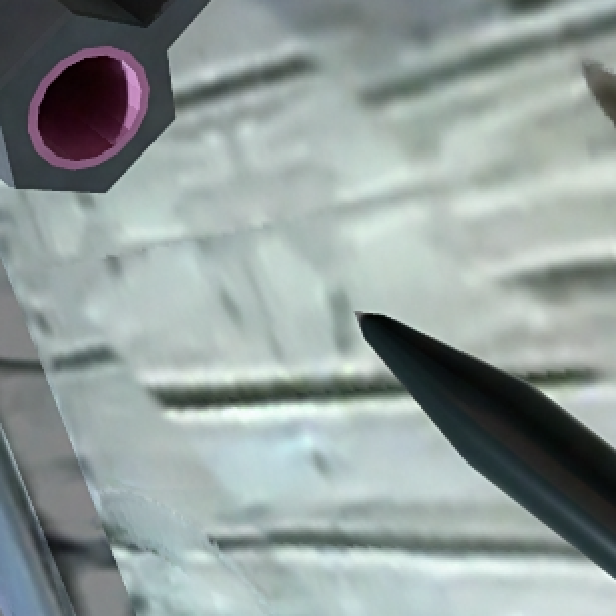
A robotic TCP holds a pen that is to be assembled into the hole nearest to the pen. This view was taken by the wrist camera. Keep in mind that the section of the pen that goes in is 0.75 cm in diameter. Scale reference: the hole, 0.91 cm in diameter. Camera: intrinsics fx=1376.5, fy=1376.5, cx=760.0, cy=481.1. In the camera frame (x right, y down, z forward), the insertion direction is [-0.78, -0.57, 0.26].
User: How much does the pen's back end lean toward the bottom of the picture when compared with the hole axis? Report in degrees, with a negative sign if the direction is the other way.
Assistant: 0

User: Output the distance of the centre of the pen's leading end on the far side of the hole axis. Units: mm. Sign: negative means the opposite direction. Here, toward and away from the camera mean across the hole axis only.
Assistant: 0.4

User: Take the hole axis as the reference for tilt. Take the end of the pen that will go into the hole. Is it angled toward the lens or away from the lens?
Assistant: Toward the lens

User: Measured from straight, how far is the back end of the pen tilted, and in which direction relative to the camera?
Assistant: 10°, away from the camera
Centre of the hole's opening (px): [90, 109]
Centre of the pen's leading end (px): [354, 311]
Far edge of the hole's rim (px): [125, 135]
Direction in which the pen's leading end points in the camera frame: [-0.79, -0.61, 0.08]

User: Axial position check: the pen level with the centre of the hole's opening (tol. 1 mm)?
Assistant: No
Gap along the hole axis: 29.6 mm
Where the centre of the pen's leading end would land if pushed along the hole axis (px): [94, 110]
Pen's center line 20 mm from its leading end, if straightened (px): [552, 463]
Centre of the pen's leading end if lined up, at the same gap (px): [351, 309]
